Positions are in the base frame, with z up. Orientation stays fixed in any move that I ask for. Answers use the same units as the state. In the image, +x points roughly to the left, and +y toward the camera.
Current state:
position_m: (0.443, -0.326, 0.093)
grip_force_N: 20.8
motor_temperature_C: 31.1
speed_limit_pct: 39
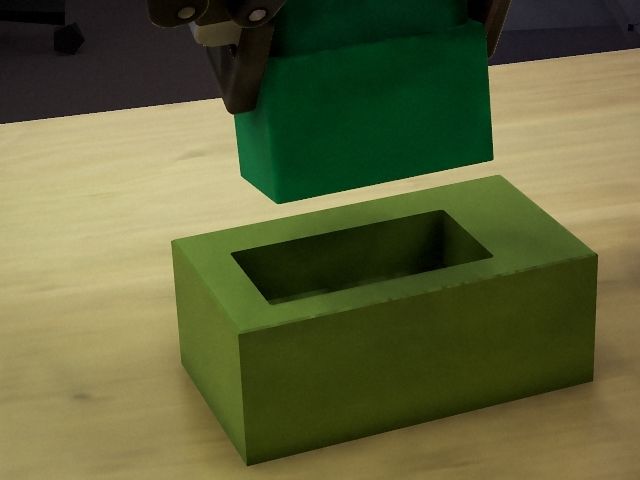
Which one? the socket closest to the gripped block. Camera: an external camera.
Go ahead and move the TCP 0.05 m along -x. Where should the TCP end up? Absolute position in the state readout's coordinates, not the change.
(0.393, -0.326, 0.093)
